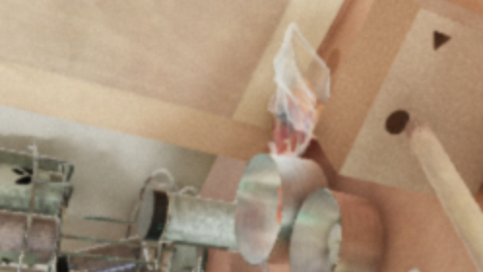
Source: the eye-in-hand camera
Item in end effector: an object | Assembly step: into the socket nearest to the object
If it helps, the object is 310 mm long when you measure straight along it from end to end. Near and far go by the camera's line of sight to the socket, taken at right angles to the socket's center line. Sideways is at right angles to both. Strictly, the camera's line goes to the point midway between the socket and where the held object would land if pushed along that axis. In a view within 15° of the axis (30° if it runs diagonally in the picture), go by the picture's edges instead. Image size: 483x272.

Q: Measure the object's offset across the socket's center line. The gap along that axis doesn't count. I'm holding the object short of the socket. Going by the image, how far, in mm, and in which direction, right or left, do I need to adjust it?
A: 4.9 mm, left
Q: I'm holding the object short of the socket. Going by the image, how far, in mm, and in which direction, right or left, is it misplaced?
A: 4.9 mm, right
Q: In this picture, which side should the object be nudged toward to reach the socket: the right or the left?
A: It should be nudged toward the left.
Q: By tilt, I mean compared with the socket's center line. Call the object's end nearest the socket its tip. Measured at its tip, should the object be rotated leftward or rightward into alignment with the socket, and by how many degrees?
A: Leftward, 5.3°
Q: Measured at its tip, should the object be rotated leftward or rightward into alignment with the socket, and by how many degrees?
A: Leftward, 5.3°
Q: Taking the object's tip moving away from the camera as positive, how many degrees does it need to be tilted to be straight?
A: -9.2°
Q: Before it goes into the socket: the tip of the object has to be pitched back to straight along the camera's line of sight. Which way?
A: Toward the lens
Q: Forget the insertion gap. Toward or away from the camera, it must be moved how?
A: Away from the camera
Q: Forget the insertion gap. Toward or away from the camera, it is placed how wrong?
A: Too much toward the camera
